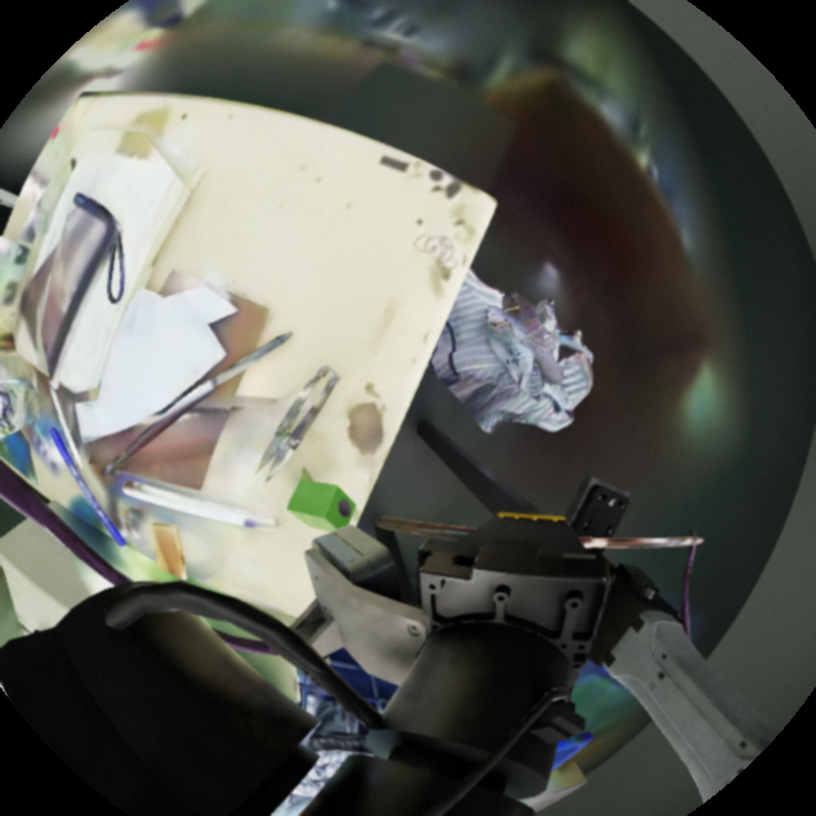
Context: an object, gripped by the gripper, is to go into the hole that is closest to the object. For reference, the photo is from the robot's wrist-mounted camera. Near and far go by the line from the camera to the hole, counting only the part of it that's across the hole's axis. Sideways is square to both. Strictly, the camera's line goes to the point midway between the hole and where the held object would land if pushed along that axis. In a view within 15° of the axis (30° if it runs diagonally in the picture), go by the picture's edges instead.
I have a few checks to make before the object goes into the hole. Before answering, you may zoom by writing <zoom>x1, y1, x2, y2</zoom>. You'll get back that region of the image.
<zoom>330, 450, 460, 580</zoom>
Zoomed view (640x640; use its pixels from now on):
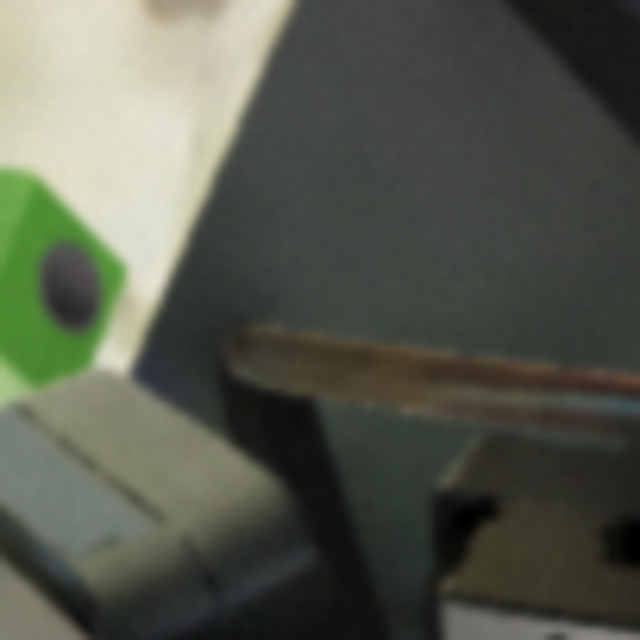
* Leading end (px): (238,353)
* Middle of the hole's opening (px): (71,288)
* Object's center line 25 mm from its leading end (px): (401,379)
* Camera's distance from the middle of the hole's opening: 25.3 cm
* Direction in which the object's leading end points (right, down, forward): [-0.91, 0.00, 0.42]
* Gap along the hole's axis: 28 mm
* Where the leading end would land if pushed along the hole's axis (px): (72,323)
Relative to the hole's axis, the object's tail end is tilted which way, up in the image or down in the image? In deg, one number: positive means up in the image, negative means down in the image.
0
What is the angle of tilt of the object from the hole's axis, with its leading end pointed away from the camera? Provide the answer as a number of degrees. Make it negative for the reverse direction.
1
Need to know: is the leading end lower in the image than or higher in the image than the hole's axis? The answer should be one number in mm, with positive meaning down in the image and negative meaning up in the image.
5
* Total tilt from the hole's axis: 1°
